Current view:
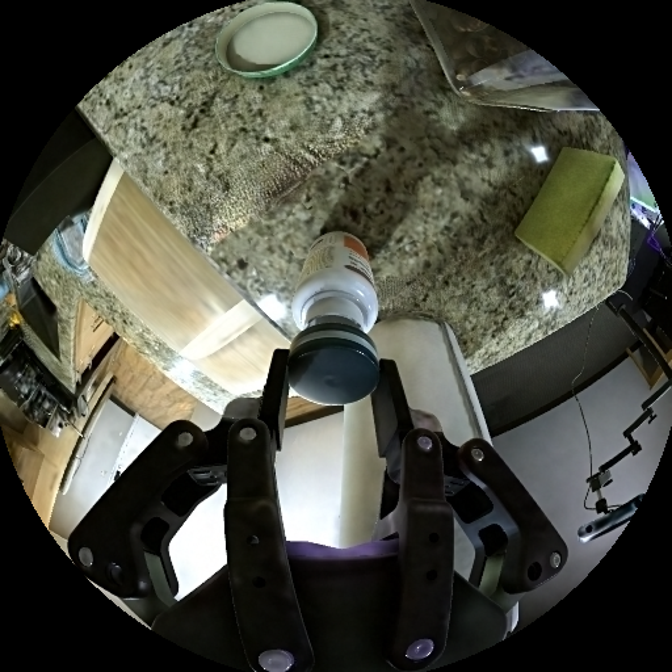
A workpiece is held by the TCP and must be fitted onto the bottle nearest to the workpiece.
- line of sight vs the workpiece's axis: 45.5°
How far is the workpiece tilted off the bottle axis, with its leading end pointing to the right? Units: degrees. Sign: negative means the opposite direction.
-0.2
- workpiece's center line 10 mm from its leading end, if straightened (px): (332, 374)
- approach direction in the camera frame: [0.03, -0.66, 0.75]
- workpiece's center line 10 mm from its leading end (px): (332, 374)
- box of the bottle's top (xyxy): [301, 312, 364, 360]
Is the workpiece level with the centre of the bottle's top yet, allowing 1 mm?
no
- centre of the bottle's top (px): (333, 338)
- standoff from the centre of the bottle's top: 14.6 mm
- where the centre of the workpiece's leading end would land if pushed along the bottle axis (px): (334, 336)
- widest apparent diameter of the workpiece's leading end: 89 px
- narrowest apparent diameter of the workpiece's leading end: 63 px
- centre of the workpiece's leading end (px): (333, 357)
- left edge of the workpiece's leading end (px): (289, 354)
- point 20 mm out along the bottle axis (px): (331, 368)
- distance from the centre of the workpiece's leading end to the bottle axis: 1.7 mm
